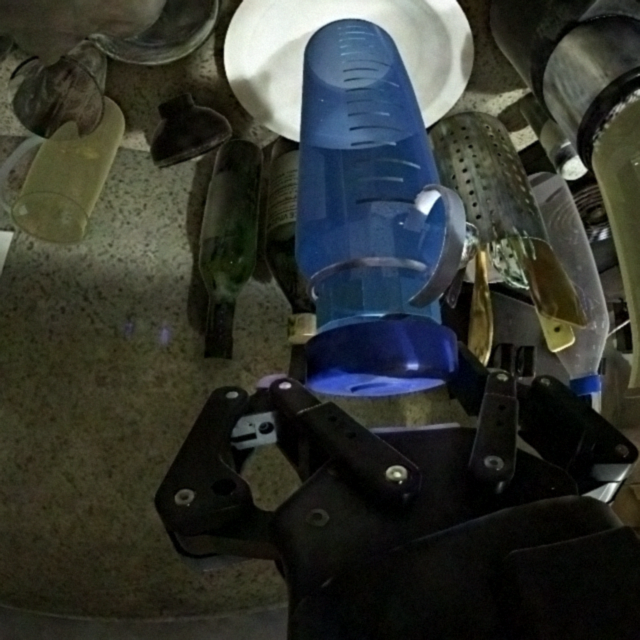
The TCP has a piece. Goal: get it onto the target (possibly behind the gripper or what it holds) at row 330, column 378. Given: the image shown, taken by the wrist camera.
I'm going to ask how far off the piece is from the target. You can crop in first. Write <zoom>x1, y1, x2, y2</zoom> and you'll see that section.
<zoom>260, 140, 570, 450</zoom>
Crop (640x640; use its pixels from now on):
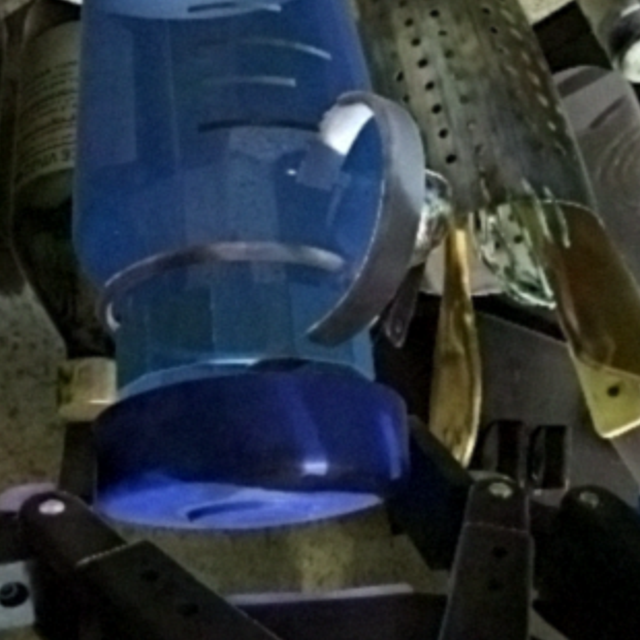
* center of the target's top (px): [244, 393]
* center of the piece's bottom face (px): [250, 421]
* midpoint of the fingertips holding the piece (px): [240, 440]
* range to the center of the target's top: 17.8 cm
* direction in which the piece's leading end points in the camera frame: [0.00, -0.94, 0.35]
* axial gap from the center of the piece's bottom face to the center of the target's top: 10.4 mm
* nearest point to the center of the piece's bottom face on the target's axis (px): [247, 433]
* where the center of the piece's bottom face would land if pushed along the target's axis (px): [247, 378]
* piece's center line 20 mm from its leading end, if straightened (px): [254, 507]

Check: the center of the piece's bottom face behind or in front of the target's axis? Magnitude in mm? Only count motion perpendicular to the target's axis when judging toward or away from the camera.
Can't tell exactly from this view: probably between 20.0 mm in front and 10.0 mm in front. A closer look or another angle would help.

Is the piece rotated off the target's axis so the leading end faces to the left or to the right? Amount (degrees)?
0°

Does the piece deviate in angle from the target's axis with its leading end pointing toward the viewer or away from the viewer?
away
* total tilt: 5°
